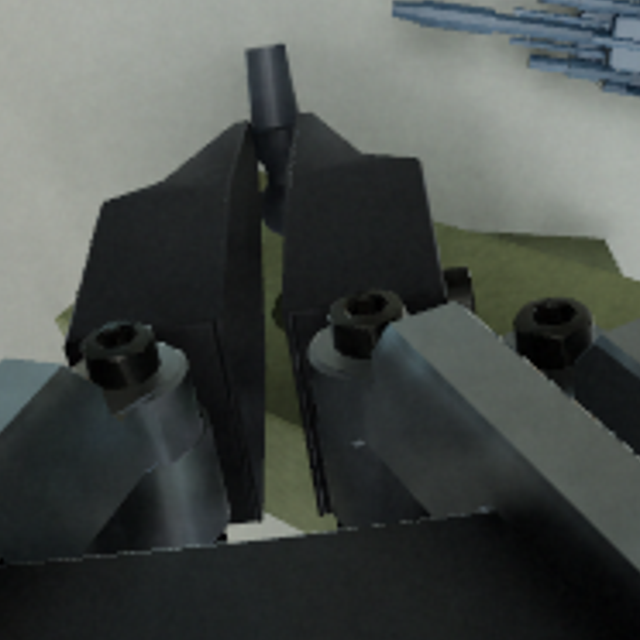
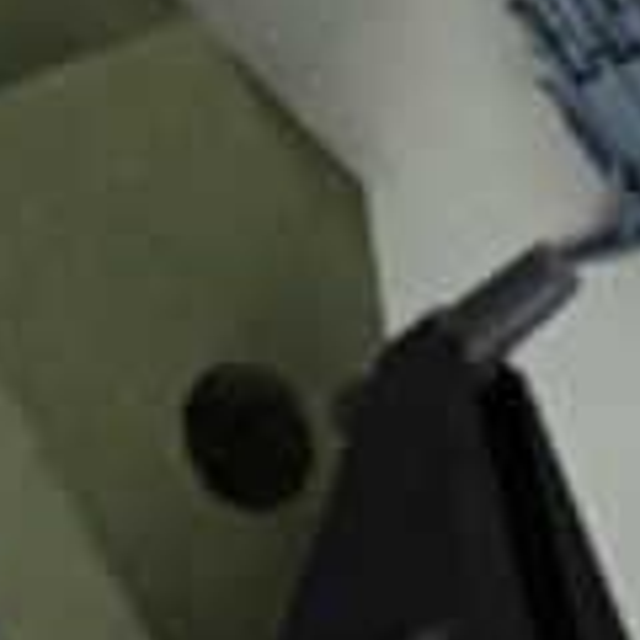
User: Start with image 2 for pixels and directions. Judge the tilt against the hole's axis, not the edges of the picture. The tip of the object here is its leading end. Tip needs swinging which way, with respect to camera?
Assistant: Away from the camera.
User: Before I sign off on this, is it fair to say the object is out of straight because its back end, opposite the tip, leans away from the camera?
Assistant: Yes
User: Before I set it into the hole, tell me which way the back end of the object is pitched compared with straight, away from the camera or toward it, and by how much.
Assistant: Away from the camera by 22°
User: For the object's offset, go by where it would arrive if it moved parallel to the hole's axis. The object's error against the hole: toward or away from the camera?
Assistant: Toward
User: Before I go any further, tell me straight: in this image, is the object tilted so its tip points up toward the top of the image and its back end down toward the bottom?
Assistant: No
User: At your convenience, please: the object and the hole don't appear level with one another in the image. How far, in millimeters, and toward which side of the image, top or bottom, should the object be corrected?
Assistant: Toward the top, 3.4 mm
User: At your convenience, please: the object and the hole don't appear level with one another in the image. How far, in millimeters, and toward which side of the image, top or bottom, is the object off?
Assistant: Toward the bottom, 3.4 mm
